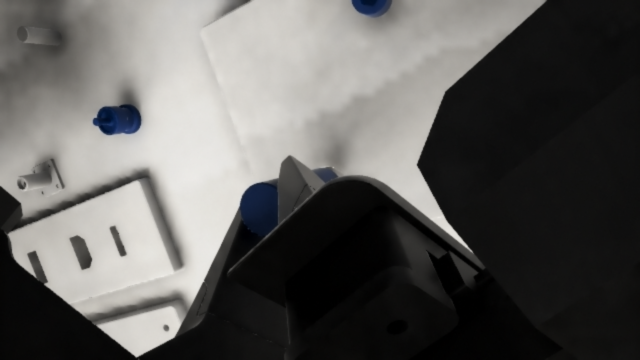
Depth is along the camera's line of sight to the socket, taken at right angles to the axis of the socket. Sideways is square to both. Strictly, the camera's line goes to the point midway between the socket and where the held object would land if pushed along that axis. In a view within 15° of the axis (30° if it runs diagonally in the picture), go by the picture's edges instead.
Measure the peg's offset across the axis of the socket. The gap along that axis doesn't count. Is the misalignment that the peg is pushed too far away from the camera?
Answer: No
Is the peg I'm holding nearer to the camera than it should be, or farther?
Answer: It's nearer than it should be.
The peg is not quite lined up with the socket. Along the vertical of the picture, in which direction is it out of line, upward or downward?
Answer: Upward
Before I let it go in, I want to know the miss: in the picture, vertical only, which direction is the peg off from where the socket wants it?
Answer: Up
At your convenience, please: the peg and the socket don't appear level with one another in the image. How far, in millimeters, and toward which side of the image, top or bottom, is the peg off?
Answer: Toward the top, 0.7 mm
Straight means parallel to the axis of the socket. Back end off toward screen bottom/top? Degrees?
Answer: Toward screen top, 3.7°
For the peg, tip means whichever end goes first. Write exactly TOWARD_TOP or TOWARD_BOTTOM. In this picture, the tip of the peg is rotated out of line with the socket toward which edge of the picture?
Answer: TOWARD_BOTTOM
